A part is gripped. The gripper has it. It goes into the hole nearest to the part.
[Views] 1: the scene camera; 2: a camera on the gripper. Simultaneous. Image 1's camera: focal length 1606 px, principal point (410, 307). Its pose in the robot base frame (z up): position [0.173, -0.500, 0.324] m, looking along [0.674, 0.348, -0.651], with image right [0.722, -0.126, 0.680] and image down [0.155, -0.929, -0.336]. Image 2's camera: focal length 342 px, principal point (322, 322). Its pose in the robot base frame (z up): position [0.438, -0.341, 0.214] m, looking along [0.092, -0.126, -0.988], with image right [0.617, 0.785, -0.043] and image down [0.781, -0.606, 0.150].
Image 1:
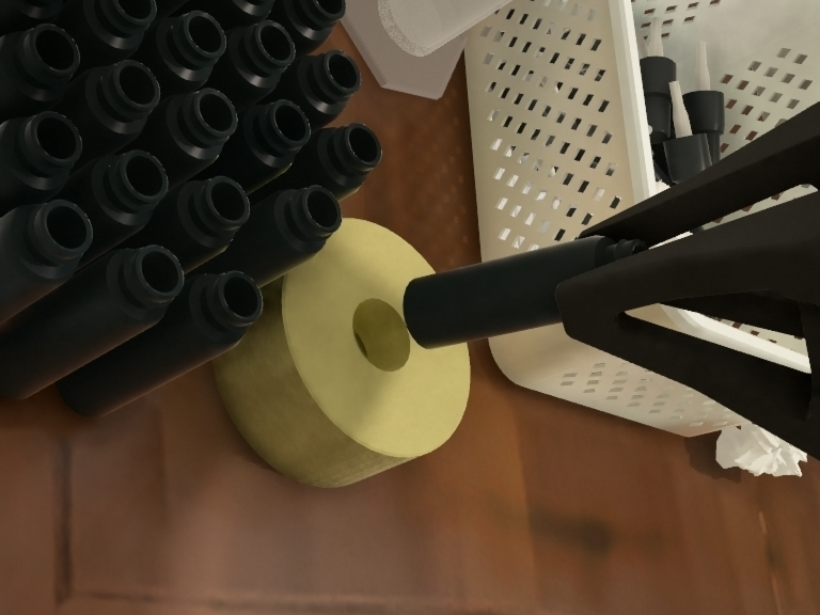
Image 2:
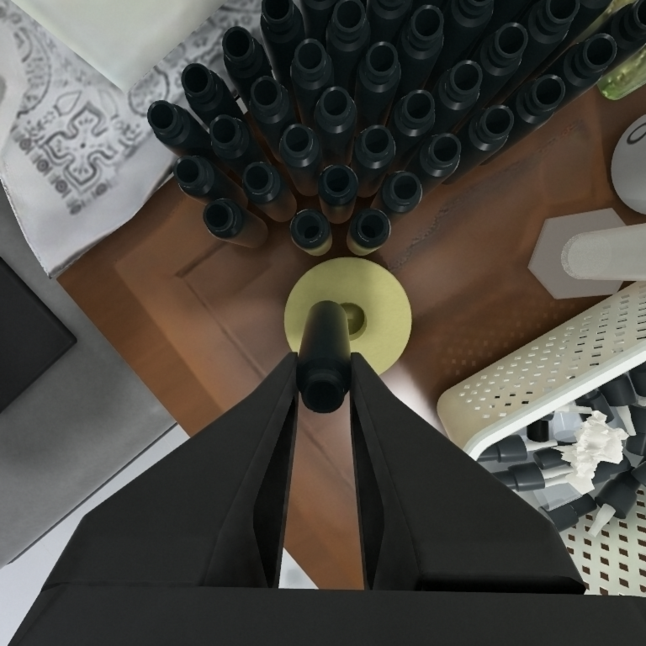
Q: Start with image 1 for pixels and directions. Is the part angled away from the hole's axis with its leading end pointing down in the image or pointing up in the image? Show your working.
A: Leading end at (422, 314)
30 mm back along its center line: (521, 292)
If it were straight, that would be at (506, 273)
The difference has a component of 23.7 px down in the image
At about 4.08 px/mm, that's 23.7 / 4.08 = 5.8 mm
Its back end leans asin(5.8 / 30) = 11° that way, so its leading end points up in the image
So: Up

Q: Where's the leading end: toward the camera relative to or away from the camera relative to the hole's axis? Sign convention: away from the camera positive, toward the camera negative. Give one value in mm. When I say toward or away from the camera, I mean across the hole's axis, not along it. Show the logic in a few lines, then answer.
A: Leading end at (422, 314), hole at (381, 334)
Gap along the axis ≈ 25.9 mm
Pushed straight in, it lands at (355, 346)
Its miss has a component of 28.7 px toward the camera
Scale that way ≈ 2.51 px/mm
Offset = 28.7 / 2.51 = 11.4 mm
So: -11.4

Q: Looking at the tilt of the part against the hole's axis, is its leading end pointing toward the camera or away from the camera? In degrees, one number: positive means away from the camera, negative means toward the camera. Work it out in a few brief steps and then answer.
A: If it were straight, the part would be seen about 50° from end-on
It's seen about 56° from end-on
Its back end leans 56 - 50 = 6° away from the camera, so its leading end points toward the camera
So: -6
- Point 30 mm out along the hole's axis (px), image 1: (459, 297)
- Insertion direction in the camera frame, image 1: [-0.68, 0.34, 0.65]
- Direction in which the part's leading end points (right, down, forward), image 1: [-0.81, 0.18, 0.56]
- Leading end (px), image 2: (326, 319)
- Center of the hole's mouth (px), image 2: (347, 321)
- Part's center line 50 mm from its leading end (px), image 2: (324, 373)
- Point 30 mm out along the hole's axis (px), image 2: (349, 331)
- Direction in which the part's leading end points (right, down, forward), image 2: [0.03, -0.36, 0.93]
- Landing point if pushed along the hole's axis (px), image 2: (328, 312)
